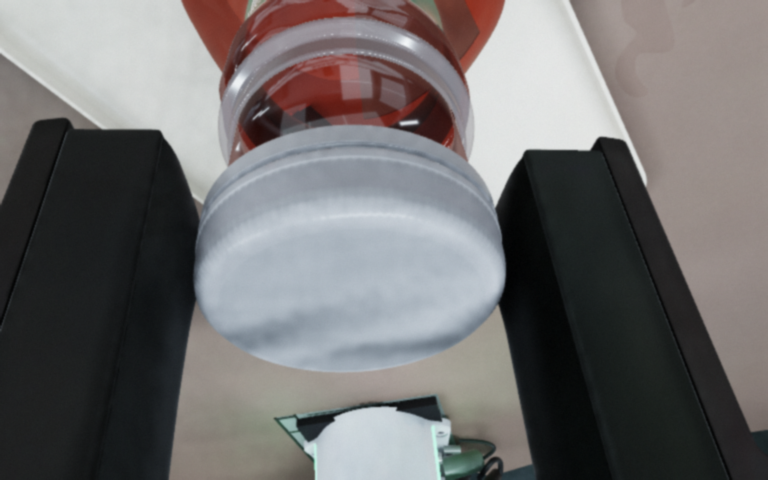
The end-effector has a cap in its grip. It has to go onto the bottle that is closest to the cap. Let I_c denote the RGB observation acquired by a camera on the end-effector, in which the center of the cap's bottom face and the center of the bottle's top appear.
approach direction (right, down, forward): [-0.06, -0.71, 0.70]
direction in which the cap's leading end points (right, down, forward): [-0.07, -0.78, 0.62]
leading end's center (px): (351, 237)
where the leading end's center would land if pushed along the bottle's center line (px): (350, 213)
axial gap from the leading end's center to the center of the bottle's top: 5.0 mm

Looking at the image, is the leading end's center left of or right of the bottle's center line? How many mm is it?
0.2 mm left
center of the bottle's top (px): (351, 202)

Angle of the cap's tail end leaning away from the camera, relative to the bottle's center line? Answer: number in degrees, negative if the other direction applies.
6

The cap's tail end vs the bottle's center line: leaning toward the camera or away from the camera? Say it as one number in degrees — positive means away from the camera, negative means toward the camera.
6
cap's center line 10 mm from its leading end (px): (353, 298)
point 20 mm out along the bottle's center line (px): (354, 314)

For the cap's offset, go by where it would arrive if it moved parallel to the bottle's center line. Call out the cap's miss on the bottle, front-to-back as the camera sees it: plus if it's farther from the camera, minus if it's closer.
+2.1 mm

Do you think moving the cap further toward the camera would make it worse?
No
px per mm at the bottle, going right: 7.0
